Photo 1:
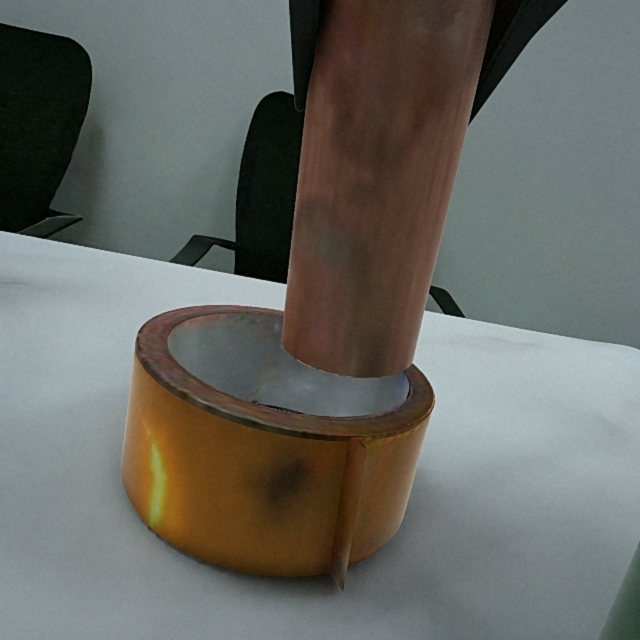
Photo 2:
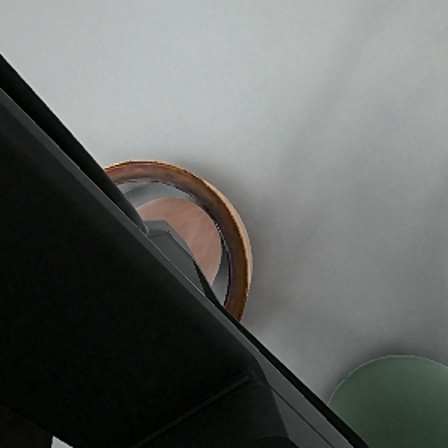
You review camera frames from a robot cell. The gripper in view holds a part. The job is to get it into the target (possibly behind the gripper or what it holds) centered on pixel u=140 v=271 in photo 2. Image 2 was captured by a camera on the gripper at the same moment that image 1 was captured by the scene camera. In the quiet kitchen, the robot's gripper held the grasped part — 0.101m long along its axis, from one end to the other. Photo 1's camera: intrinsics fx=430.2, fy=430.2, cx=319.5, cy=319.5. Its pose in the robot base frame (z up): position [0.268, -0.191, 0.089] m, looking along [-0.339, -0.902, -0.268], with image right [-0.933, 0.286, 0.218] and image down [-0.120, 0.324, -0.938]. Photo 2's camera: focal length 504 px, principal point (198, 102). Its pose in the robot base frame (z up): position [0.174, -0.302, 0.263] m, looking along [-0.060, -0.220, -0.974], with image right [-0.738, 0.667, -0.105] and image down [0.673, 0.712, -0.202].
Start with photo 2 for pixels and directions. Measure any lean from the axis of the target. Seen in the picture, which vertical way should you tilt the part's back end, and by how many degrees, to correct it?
Up, 7°
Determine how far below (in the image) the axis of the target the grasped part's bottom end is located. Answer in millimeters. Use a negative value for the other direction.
-10
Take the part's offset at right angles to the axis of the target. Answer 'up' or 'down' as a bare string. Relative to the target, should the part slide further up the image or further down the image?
down
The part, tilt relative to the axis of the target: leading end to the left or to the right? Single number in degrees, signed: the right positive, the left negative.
3
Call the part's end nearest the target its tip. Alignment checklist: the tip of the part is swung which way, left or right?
right
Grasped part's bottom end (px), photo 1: (347, 346)
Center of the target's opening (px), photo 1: (291, 355)
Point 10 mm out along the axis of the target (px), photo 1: (298, 326)
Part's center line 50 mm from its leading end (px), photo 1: (371, 188)
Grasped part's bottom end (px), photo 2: (171, 248)
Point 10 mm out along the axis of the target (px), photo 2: (135, 274)
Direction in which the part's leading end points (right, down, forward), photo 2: [0.16, 0.08, 0.98]
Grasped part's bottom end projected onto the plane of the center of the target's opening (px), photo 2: (173, 247)
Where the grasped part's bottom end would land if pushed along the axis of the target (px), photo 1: (343, 362)
